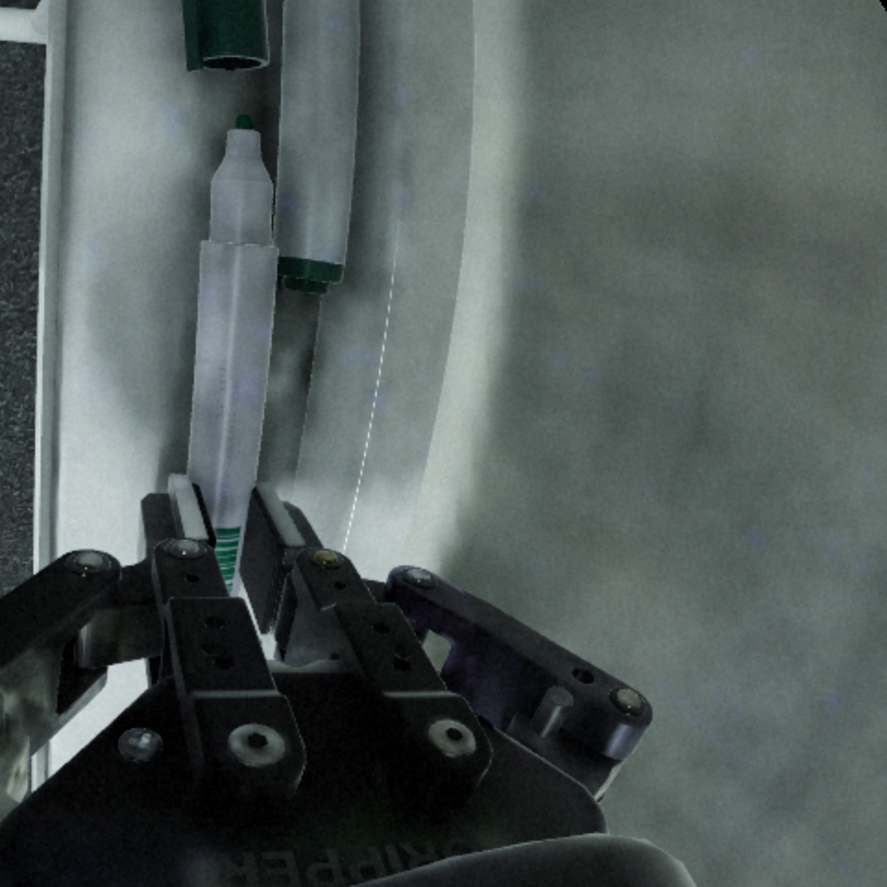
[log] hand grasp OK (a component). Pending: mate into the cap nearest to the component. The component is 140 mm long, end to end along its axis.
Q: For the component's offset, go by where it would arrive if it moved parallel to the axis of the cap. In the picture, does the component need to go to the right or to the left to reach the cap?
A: It needs to go to the left.
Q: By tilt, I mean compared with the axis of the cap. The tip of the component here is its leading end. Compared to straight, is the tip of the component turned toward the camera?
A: No
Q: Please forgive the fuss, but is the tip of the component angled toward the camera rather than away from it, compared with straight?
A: No
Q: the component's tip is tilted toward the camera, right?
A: no
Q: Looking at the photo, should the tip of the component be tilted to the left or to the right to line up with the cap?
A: To the left.
